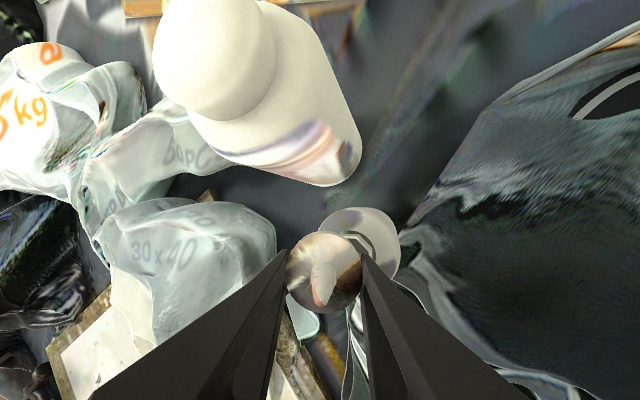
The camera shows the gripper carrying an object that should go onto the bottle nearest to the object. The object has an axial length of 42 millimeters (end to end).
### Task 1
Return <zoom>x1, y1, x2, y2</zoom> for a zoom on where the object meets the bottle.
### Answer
<zoom>230, 190, 390, 350</zoom>
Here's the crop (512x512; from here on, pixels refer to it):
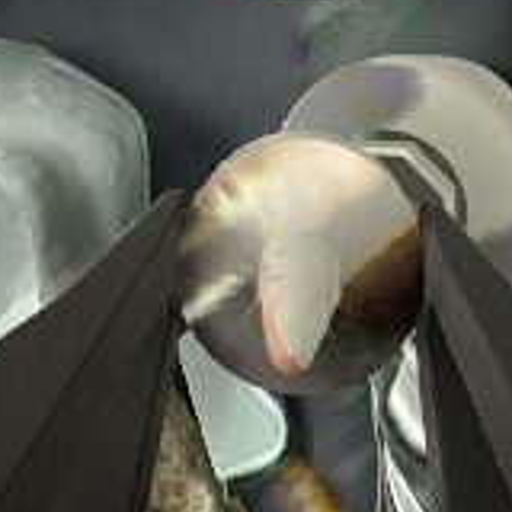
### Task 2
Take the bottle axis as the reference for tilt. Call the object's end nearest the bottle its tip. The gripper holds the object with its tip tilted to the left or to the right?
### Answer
The tip is tilted to the left.
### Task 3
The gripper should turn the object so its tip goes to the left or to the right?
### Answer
So the tip goes to the right.
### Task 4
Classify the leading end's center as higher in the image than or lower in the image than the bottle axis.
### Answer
Higher
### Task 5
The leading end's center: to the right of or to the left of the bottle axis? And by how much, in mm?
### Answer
Left, 7.2 mm
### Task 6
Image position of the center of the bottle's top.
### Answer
x=376, y=221
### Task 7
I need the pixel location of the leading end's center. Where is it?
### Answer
x=301, y=242
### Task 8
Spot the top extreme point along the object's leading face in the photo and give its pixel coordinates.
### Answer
x=301, y=129
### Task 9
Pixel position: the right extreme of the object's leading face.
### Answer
x=415, y=243
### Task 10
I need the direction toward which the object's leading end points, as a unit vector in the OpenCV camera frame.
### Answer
[0.05, 0.02, 1.00]
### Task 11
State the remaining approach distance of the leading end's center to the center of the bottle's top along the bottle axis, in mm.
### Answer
27.5 mm
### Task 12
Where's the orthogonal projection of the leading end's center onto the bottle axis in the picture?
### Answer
x=344, y=261
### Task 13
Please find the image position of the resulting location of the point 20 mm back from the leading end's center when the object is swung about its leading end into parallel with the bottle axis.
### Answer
x=260, y=280
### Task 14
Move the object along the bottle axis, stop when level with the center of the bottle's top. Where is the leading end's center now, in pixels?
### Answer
x=340, y=207
